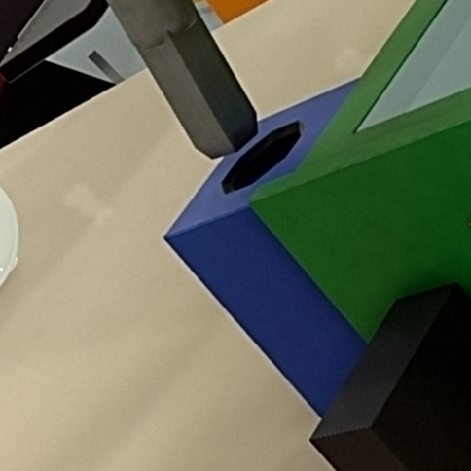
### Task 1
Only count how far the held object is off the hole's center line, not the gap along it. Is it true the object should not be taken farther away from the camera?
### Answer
Yes
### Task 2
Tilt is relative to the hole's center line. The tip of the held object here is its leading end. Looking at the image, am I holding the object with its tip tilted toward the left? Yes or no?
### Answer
Yes
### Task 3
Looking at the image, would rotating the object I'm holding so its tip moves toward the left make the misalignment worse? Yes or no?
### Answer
Yes
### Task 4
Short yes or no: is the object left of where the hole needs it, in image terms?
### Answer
Yes
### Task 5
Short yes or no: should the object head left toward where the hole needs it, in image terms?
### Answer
No
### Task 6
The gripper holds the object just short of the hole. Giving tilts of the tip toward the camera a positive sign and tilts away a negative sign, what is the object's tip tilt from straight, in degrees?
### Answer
+3°
